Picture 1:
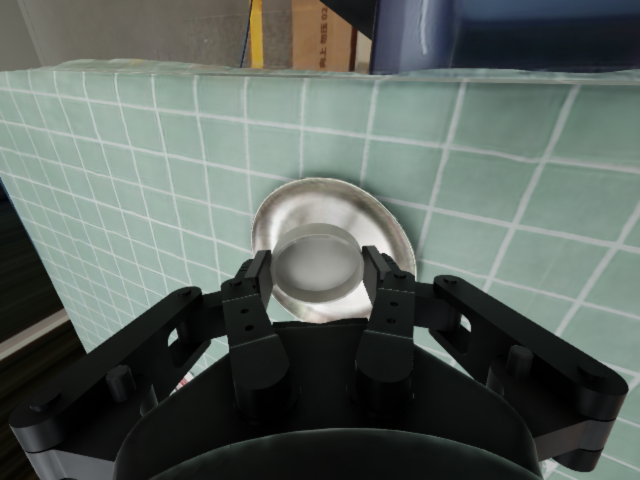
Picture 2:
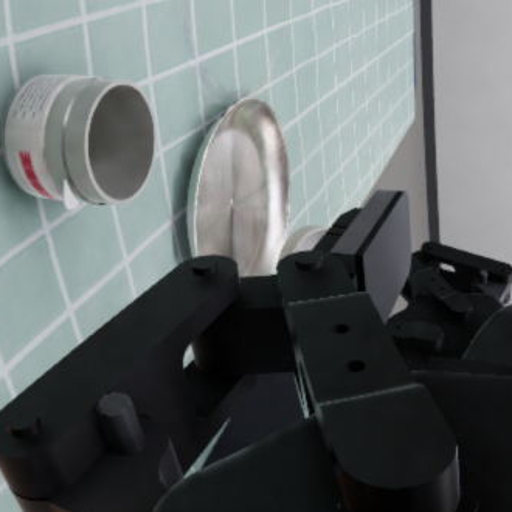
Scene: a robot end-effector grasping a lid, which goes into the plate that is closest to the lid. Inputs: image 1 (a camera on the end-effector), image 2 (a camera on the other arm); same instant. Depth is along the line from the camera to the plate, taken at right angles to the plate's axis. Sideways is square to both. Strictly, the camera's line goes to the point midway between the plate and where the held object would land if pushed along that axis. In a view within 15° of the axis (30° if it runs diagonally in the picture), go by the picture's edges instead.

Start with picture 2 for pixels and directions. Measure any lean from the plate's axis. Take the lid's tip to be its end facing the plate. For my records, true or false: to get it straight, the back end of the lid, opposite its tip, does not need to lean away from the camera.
False
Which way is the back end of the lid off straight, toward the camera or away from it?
Toward the camera, by 28°.
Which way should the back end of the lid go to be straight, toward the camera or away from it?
Away from the camera, by 28°.
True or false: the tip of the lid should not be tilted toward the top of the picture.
True
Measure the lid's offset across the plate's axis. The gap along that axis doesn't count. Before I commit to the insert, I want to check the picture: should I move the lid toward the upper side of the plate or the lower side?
Move it toward the upper side in the picture.
